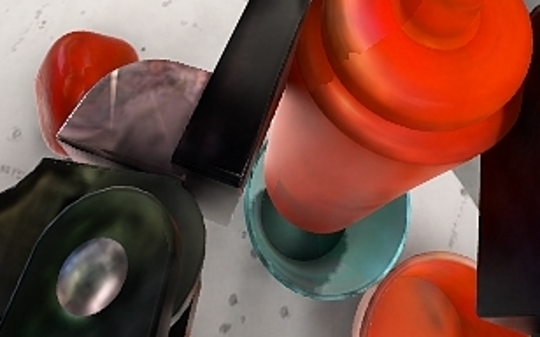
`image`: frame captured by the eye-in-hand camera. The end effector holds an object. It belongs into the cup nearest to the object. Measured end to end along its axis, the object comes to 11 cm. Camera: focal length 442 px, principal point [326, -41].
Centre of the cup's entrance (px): [329, 197]
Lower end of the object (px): [322, 165]
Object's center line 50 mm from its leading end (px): [361, 130]
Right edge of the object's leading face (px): [378, 166]
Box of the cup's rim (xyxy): [248, 116, 406, 294]
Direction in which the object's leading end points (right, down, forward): [-0.17, 0.53, 0.83]
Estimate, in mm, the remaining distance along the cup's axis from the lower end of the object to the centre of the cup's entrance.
Unclear when looking along the axis: probably 0 to 14 mm. A side view would settle it.
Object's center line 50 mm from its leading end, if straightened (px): [358, 129]
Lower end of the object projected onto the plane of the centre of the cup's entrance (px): [320, 166]
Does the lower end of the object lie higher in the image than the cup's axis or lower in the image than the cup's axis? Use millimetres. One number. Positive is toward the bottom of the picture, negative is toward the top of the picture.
-8.1
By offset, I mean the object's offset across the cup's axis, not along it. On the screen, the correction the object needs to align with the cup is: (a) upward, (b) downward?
(b) downward
